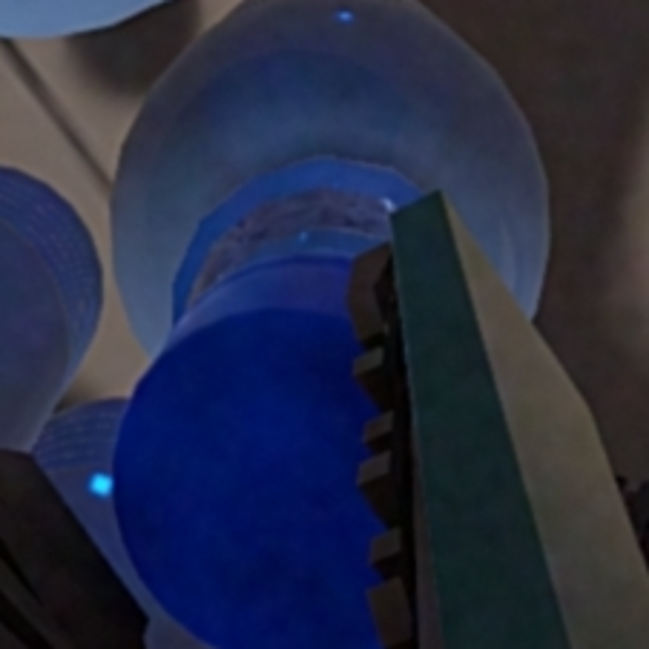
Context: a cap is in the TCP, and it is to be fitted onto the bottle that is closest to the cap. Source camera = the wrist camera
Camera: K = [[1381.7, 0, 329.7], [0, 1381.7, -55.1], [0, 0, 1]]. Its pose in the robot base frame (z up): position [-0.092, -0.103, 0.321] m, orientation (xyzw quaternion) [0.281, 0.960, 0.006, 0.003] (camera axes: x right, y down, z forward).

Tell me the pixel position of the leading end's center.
(320, 423)
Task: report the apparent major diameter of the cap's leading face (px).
354
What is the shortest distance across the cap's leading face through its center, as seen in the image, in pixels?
323
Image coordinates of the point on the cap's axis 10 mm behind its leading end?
(296, 479)
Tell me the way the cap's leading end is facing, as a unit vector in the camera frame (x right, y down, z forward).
[0.18, -0.09, 0.98]
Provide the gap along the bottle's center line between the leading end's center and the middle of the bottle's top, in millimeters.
6
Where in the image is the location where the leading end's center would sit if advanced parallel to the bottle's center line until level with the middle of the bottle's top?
(321, 400)
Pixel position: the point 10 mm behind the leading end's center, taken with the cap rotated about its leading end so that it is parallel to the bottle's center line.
(319, 470)
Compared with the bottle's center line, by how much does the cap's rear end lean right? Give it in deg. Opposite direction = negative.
-10
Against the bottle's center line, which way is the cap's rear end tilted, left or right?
Left
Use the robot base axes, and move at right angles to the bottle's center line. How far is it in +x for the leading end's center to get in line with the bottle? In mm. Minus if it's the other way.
-2
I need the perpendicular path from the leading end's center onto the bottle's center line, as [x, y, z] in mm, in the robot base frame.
[-2.0, -2.2, 0.0]
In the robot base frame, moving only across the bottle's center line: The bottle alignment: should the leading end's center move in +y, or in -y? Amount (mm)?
2 mm -y
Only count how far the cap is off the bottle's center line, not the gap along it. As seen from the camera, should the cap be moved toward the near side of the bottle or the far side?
near
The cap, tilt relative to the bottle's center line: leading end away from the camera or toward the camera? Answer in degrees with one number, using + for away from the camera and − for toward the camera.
-5
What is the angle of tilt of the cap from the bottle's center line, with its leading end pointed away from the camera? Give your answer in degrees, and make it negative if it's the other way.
-5
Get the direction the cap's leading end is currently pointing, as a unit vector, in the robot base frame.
[-0.19, 0.03, -0.98]
